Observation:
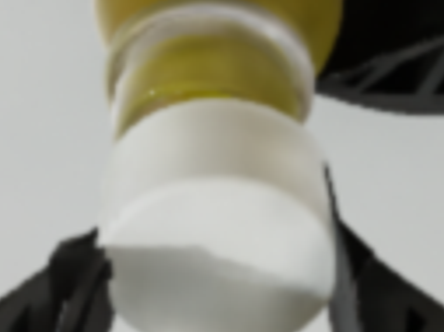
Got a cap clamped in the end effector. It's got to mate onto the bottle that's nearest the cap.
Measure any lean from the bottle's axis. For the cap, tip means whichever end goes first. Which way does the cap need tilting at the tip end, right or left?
Right
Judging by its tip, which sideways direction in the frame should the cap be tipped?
Right
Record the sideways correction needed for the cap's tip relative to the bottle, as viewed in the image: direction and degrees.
Right, 3°
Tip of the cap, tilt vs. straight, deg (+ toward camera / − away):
-5°
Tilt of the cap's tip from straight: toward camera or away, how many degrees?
Away, 5°
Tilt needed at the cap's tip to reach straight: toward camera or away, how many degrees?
Toward, 5°
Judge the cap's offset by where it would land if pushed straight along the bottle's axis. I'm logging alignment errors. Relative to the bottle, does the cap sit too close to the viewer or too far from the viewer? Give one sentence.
It sits too close to the viewer.
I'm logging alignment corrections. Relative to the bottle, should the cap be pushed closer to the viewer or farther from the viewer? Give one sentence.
It should be pushed farther from the viewer.
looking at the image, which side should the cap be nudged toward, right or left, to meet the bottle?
left
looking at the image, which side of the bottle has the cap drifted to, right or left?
right
